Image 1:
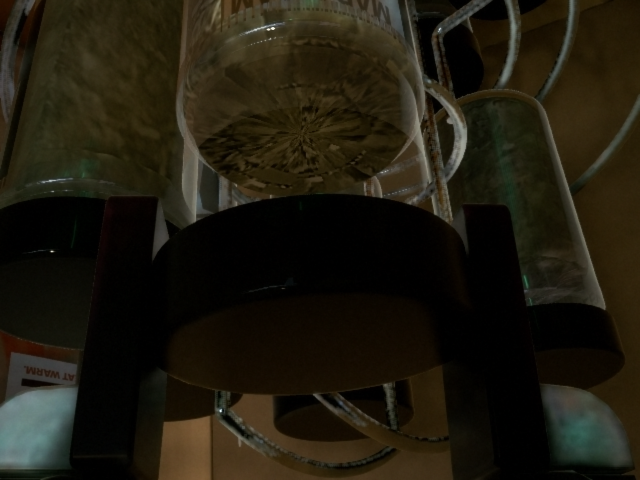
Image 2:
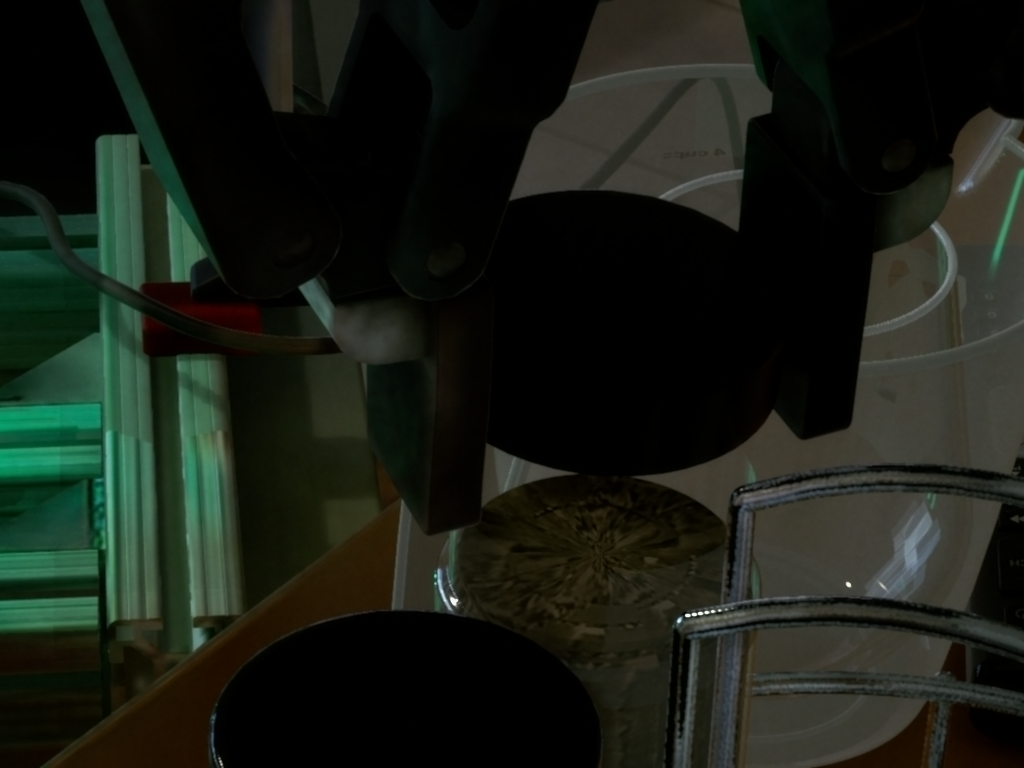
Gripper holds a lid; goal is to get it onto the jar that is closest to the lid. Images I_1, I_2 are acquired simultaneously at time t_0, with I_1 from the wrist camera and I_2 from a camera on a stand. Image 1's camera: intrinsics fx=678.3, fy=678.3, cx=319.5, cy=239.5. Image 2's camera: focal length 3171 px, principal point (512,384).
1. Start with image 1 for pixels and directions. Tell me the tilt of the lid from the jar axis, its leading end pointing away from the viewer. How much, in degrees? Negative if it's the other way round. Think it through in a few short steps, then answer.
Leading end at (309,272)
10 mm back along its center line: (314,337)
If it were straight, that would be at (313,335)
The difference has a component of 2.1 px away from the viewer
At about 2.88 px/mm, that's 2.1 / 2.88 = 0.7 mm
Its rear end leans asin(0.7 / 10) = 4° that way, so its leading end points toward the viewer
=> -4
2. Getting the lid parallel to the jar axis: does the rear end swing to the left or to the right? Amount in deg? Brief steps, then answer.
Leading end at (309,272)
10 mm back along its center line: (314,337)
If it were straight, that would be at (313,335)
The difference has a component of 0.8 px to the right
At about 7.16 px/mm, that's 0.8 / 7.16 = 0.1 mm
Its rear end leans asin(0.1 / 10) = 1° that way, so its leading end points to the left
=> 1° left
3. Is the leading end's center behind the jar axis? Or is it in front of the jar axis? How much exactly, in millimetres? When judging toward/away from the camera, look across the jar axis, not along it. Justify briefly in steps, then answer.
Image 1: leading end at (309,272), jar at (302,134)
Image 2: leading end at (600,366), jar at (599,554)
Let g be the gap along the axis, d the offset away from image 1's camera, and s the offset to the right in image 1
s ≈ -0.2 mm
In image 1 it looks 20.1 mm out along the axis: 0.76 g + 0.65 d = 20.1
In image 2 it looks 23.7 mm out along the axis: 0.8 g - 0.5 d + 0.32 s = 23.7
Solving: g = 28.3 mm, d = -2.2 mm
=> 2.2 mm in front
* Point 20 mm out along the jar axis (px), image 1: (308,232)
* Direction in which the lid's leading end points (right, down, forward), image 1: [-0.07, -0.89, 0.46]
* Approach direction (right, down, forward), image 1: [-0.06, -0.85, 0.52]
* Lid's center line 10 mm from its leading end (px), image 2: (607,301)
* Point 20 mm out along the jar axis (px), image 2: (606,428)
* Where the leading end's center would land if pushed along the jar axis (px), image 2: (590,546)
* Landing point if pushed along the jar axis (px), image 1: (300,126)
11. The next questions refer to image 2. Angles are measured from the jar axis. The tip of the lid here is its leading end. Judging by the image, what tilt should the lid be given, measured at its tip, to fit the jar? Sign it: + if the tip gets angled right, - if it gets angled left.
3°
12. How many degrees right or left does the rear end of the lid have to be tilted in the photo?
3° left.
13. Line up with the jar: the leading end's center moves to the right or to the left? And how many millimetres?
1.3 mm right
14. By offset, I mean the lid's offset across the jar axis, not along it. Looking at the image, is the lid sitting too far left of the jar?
Yes
